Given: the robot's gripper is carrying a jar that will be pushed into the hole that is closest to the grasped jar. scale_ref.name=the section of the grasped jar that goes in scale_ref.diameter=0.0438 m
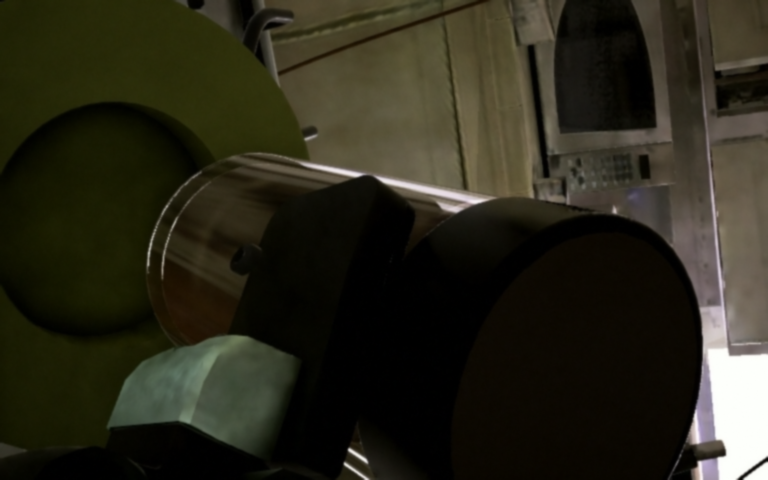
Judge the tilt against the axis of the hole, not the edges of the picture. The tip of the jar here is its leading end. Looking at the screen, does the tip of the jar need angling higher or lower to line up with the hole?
Lower
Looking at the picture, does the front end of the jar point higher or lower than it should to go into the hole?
higher
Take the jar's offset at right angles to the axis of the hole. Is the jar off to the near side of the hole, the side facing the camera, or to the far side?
far
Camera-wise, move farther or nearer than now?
Nearer
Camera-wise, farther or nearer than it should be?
Farther
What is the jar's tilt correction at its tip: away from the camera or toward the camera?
The tip needs 2° toward the camera.
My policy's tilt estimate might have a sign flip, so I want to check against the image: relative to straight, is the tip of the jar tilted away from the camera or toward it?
The tip is tilted away from the camera.
